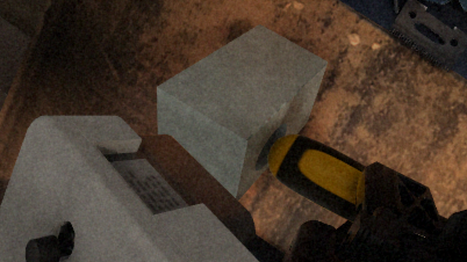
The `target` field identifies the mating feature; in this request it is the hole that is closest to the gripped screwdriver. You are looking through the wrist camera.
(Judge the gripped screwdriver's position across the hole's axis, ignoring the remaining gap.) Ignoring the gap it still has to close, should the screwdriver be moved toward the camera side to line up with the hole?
No
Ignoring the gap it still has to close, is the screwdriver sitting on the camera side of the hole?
Yes
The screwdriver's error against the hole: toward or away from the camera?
Toward
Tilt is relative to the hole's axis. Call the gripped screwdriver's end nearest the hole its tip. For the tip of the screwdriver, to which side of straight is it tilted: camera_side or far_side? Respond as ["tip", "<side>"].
["tip", "camera_side"]
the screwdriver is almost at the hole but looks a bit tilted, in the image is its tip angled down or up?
its tip is angled down.
